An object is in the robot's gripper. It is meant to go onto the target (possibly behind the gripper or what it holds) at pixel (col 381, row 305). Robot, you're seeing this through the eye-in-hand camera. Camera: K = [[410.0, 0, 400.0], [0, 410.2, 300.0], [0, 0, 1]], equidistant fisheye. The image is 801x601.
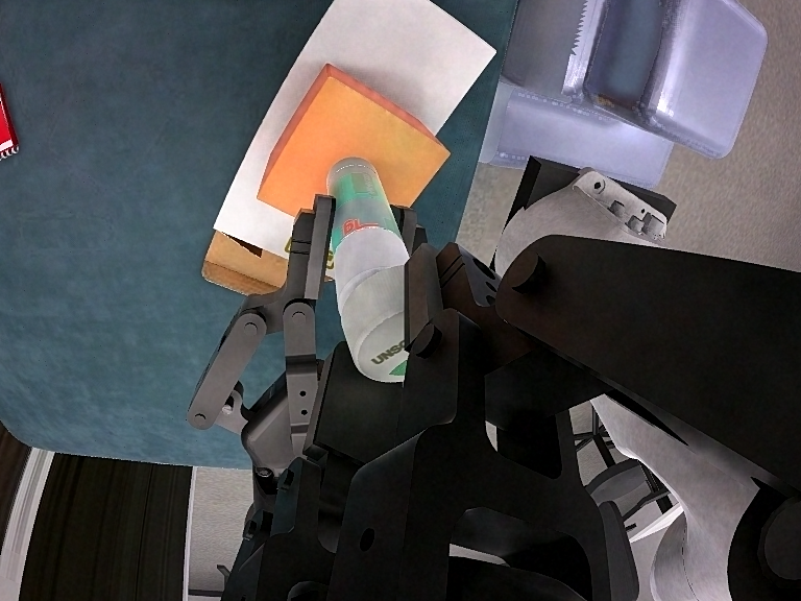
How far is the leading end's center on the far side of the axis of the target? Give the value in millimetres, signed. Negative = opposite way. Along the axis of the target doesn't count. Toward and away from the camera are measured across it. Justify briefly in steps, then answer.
Leading end at (397,309), target at (381,305)
Gap along the axis ≈ 4.2 mm
Pushed straight on, it lands at (394,299)
Its miss has a component of 2.6 px closer to the camera
Scale that way ≈ 2.7 px/mm
Offset = 2.6 / 2.7 = 1.0 mm
Final answer: -1.0
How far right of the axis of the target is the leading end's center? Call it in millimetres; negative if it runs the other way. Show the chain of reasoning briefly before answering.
Leading end at (397,309), target at (381,305)
Gap along the axis ≈ 4.2 mm
Pushed straight on, it lands at (394,299)
Its miss has a component of 14.6 px right
Scale that way ≈ 3.53 px/mm
Offset = 14.6 / 3.53 = 4.1 mm
Final answer: 4.1
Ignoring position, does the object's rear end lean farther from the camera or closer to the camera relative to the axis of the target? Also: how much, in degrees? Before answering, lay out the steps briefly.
Leading end at (397,309)
10 mm back along its center line: (409,335)
If it were straight, that would be at (404,334)
The difference has a component of 3.4 px farther from the camera
At about 2.74 px/mm, that's 3.4 / 2.74 = 1.2 mm
Its rear end leans asin(1.2 / 10) = 7° that way, so its leading end points closer to the camera
Final answer: 7 degrees farther
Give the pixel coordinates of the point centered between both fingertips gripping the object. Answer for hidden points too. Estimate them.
(403,335)
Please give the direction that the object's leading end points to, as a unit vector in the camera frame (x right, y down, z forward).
[-0.31, -0.68, 0.67]
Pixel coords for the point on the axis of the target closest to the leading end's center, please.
(383,315)
